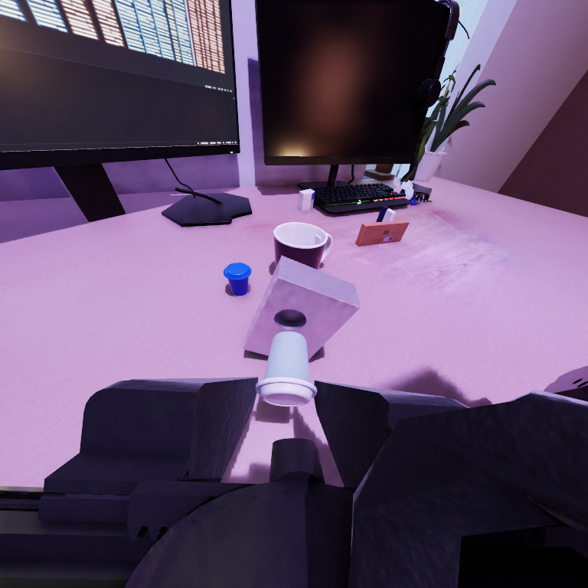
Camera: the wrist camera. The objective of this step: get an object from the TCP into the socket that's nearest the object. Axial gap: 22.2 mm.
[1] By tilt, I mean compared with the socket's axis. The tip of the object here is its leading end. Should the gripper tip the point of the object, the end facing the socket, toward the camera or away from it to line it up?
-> Away from it
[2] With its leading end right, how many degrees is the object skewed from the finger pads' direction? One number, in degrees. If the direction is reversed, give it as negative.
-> +1
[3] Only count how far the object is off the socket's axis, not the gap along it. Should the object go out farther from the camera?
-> Yes
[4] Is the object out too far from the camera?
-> No
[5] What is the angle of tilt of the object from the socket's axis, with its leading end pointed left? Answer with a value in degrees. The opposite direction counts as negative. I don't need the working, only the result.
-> +1
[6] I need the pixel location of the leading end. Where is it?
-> (289,339)
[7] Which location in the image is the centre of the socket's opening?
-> (290,320)
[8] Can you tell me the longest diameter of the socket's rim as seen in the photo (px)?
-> 32 px
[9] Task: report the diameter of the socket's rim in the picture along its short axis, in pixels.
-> 21 px
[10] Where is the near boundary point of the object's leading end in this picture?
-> (290,330)
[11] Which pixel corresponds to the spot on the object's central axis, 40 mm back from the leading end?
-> (285,397)
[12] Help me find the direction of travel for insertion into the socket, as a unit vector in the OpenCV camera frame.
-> [0.05, -0.67, 0.74]
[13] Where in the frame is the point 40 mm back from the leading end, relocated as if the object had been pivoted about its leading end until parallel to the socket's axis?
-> (285,395)
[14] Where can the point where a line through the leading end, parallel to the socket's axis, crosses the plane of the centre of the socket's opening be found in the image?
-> (291,316)
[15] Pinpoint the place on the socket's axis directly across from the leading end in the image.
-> (288,342)
